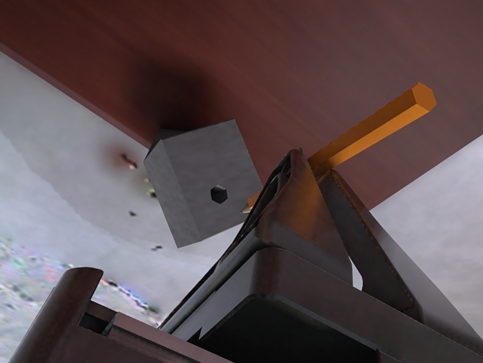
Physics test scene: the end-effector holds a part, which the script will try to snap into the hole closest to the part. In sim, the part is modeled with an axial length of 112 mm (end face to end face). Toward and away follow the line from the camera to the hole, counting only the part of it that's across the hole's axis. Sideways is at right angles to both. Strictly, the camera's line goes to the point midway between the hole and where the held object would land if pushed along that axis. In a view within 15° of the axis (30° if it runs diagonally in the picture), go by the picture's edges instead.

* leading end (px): (240, 212)
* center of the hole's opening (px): (219, 194)
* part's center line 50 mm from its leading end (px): (293, 179)
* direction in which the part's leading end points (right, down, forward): [-0.39, 0.31, 0.87]
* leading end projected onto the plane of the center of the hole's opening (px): (227, 217)
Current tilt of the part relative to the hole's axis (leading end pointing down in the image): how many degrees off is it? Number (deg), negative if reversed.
5
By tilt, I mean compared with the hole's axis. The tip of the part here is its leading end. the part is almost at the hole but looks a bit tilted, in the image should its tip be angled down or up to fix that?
its tip should be angled up.
